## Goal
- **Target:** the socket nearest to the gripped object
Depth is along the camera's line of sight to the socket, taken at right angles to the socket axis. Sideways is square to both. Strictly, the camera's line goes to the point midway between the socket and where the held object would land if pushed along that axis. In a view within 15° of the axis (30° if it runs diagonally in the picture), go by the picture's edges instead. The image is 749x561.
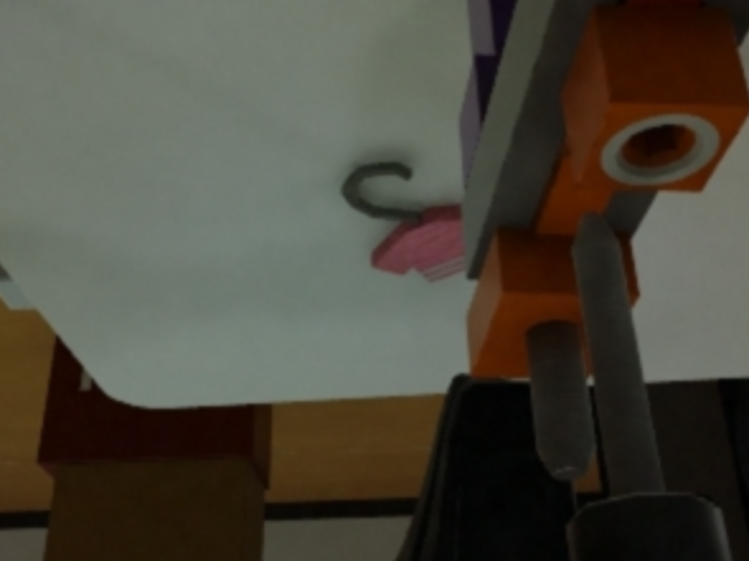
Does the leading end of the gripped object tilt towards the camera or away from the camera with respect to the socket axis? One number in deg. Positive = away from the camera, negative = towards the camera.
-4
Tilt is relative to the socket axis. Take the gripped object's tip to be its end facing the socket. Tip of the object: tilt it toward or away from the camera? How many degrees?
Away, 4°
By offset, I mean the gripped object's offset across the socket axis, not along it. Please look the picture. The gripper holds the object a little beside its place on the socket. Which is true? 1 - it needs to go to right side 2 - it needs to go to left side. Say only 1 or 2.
1
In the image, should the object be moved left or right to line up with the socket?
Right
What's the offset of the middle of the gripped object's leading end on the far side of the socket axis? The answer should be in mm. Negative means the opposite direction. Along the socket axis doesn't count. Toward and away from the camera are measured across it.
2
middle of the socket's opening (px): (659, 151)
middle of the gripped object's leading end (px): (589, 213)
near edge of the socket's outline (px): (656, 128)
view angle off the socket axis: 54°
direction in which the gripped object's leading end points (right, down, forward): [-0.03, -0.90, 0.44]
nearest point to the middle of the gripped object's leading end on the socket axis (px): (667, 191)
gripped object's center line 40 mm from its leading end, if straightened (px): (633, 503)
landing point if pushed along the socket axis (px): (583, 174)
